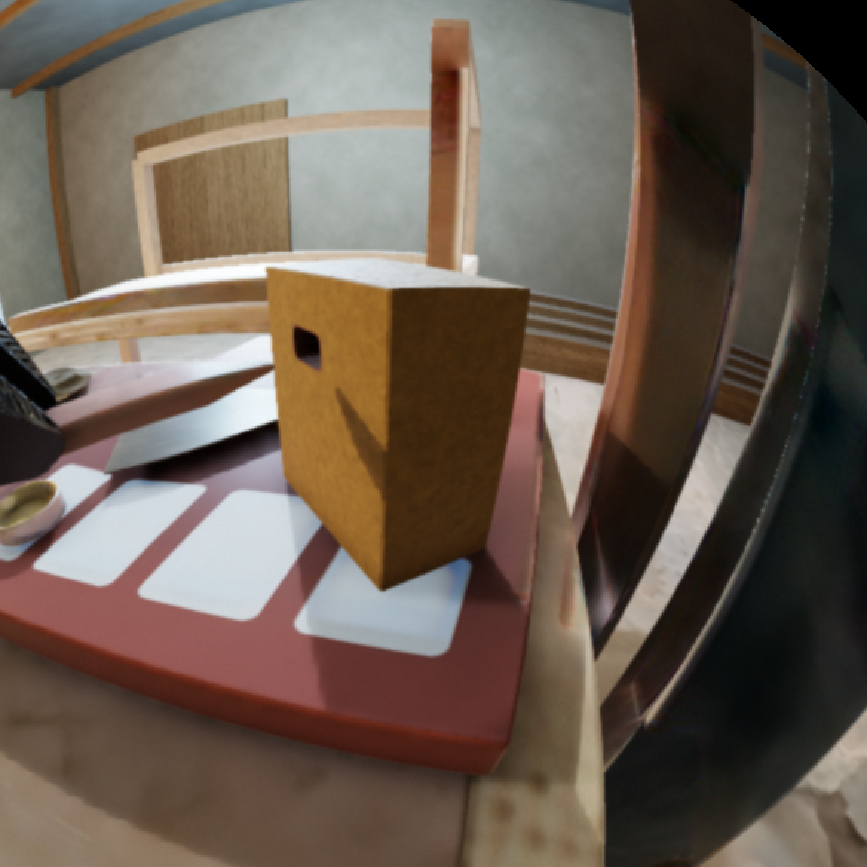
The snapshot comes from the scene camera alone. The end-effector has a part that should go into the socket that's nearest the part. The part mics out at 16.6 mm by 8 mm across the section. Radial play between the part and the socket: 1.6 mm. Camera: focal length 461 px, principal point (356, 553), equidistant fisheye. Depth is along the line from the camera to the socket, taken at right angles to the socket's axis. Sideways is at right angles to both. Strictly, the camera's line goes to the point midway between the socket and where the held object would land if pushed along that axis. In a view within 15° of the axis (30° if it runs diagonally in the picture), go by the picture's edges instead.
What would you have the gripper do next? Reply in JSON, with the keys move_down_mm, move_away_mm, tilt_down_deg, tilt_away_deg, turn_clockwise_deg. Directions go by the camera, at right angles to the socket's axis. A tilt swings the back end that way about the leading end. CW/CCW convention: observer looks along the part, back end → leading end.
{"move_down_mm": -3.5, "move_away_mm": 8.2, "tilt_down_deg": -1, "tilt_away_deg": 5, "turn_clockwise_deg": -5}
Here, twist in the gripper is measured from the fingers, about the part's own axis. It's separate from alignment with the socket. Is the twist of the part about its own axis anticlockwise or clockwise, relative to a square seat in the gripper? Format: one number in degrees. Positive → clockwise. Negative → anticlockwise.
-4
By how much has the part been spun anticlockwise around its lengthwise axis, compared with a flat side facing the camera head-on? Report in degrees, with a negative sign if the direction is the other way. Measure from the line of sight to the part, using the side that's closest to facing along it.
-24
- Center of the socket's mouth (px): (306, 347)
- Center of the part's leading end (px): (272, 365)
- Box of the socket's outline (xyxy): [293, 326, 320, 369]
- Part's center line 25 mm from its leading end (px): (187, 387)
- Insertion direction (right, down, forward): [0.87, -0.32, 0.37]
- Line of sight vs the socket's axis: 68°
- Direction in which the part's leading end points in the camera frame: [0.83, -0.37, 0.42]
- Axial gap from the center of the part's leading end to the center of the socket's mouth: 14.2 mm
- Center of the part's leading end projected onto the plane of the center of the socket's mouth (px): (318, 356)
